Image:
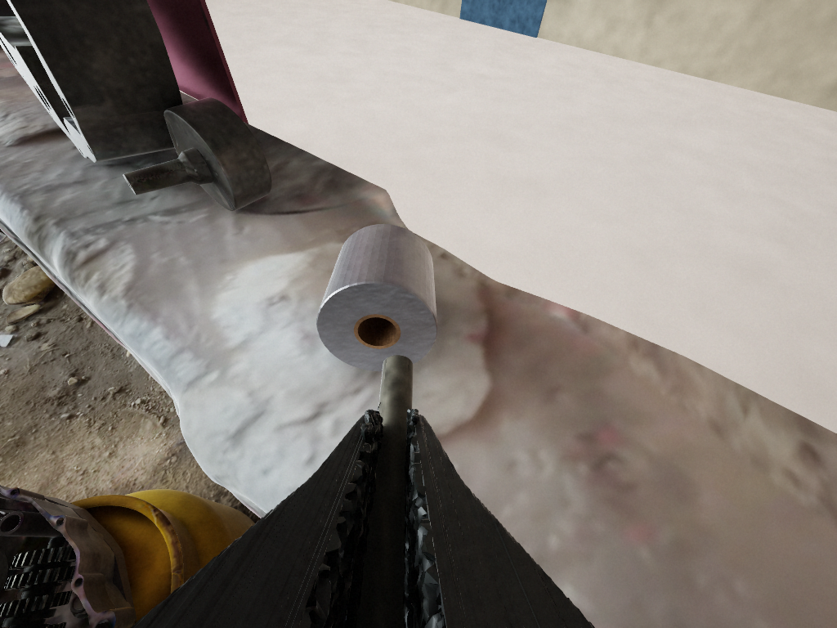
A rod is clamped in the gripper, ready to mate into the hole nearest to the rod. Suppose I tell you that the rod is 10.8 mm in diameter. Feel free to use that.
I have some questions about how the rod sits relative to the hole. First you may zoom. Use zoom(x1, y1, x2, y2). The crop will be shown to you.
zoom(320, 260, 540, 480)
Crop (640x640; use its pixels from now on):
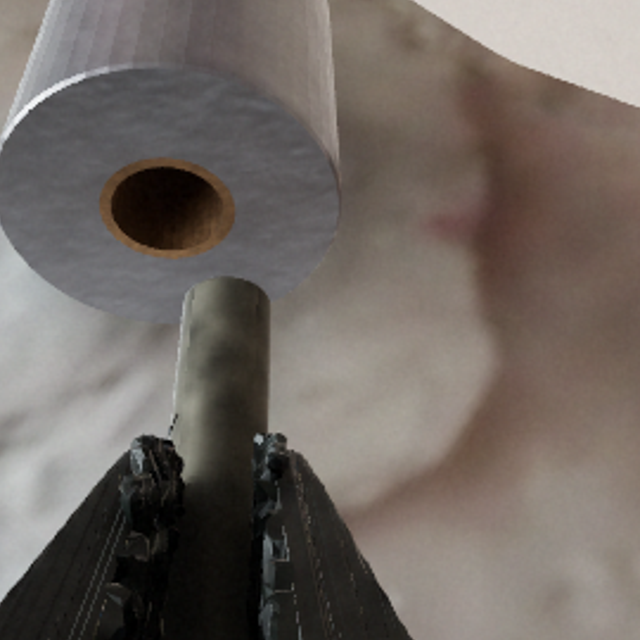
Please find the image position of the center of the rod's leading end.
[228, 301]
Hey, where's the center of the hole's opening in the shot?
[167, 210]
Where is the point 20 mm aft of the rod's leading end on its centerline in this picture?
[218, 446]
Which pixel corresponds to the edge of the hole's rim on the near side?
[170, 167]
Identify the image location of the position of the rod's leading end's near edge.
[231, 273]
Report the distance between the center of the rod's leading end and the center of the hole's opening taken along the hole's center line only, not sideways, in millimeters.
15.3
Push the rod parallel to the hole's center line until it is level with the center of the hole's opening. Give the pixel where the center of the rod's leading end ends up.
[233, 217]
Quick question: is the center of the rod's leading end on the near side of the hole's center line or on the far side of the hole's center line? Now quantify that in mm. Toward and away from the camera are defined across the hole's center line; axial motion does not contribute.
0.2 mm to the far side
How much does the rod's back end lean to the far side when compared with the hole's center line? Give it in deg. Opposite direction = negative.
+4.1
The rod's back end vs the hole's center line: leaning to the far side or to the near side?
far side
